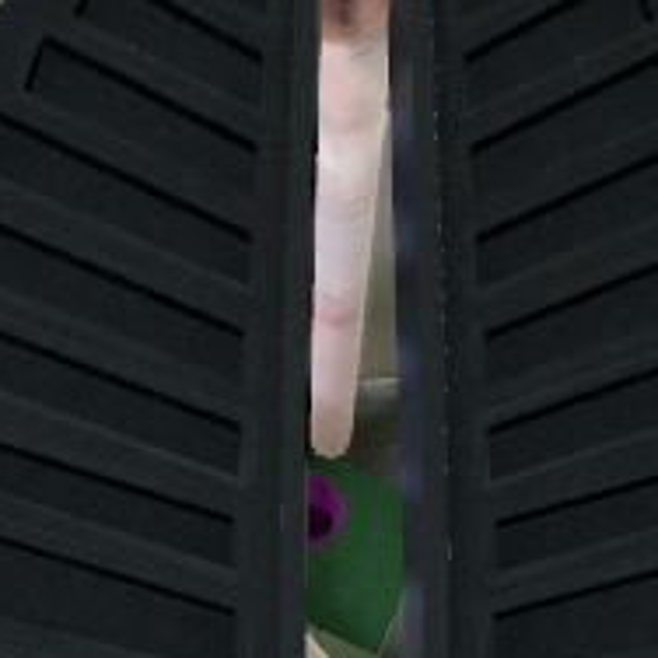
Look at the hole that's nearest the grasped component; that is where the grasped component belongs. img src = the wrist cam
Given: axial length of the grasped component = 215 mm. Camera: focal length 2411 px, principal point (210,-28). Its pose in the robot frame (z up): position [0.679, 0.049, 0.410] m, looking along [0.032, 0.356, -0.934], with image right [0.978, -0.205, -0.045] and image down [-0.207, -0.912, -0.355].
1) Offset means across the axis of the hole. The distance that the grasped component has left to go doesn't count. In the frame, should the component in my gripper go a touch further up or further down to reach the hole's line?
down
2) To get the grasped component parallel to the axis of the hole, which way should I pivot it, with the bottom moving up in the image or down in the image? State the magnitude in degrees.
down, 2.4°
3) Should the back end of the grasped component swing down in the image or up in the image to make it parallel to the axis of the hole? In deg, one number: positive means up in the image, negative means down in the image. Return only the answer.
2.4
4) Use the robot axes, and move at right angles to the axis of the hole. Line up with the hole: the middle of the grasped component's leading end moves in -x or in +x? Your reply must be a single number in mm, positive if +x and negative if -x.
-5.3
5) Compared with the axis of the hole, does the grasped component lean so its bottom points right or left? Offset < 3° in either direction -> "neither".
neither
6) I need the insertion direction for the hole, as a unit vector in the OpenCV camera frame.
[0.04, 0.35, 0.93]
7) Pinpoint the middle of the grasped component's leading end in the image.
(330,438)
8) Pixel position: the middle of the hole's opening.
(306,508)
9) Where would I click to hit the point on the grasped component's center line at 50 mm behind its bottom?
(332,384)
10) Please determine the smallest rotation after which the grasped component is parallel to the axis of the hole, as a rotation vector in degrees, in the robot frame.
[-2, 0, 0]
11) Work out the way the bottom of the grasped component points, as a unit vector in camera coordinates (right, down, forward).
[0.04, 0.31, 0.95]
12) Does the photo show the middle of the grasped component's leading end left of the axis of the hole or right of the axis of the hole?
right
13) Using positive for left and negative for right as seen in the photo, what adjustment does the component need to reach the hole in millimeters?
+3.5 mm
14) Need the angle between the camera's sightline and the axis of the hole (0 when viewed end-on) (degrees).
8.2°
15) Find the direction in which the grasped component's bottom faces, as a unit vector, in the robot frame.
[0.01, 0.04, -1.00]
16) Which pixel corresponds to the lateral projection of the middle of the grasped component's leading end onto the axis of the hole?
(306,502)
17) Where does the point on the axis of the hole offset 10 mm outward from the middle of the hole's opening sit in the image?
(305,498)
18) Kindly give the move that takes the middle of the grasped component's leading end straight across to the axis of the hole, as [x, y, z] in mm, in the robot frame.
[-5.3, -7.9, 0.0]
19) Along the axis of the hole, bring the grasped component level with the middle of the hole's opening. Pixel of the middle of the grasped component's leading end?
(330,446)
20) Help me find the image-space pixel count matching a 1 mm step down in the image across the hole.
7.1
